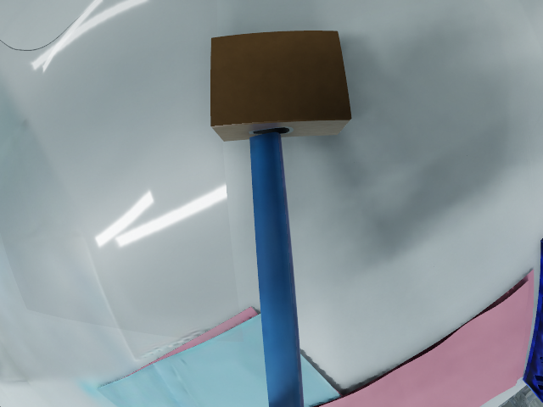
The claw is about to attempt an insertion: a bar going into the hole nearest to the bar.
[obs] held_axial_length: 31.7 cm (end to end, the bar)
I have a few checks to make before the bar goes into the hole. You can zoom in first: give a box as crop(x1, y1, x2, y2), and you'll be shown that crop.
crop(220, 100, 340, 220)
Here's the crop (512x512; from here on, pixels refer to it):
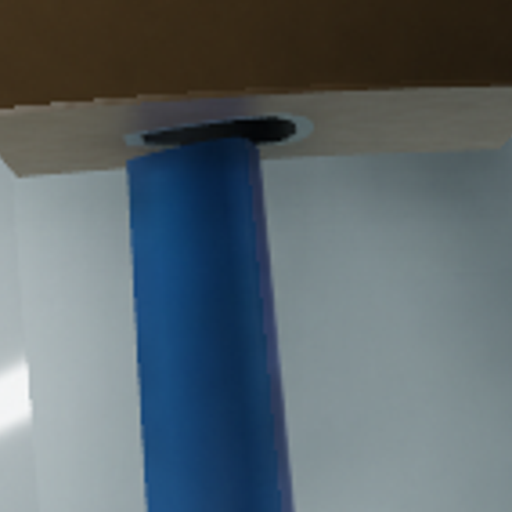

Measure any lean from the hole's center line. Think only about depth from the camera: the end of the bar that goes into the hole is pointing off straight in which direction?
Away from the camera

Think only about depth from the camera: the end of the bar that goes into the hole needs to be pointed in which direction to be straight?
Toward the camera

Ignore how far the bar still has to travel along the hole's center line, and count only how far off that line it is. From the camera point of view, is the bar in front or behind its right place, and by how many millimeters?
Behind, 2 mm

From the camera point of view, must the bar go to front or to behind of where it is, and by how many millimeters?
To front, 2 mm

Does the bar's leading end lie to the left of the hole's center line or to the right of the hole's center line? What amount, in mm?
Left, 3 mm

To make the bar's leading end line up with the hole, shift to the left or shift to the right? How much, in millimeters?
Right, 3 mm

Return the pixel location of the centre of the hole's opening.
[219, 133]

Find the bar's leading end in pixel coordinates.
[194, 160]

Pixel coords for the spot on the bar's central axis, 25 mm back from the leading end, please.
[212, 402]

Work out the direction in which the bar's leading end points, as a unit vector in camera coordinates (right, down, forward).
[-0.08, -0.96, 0.27]

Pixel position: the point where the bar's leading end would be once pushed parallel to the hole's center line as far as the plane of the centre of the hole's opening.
[192, 141]

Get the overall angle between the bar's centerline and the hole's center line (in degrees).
15°
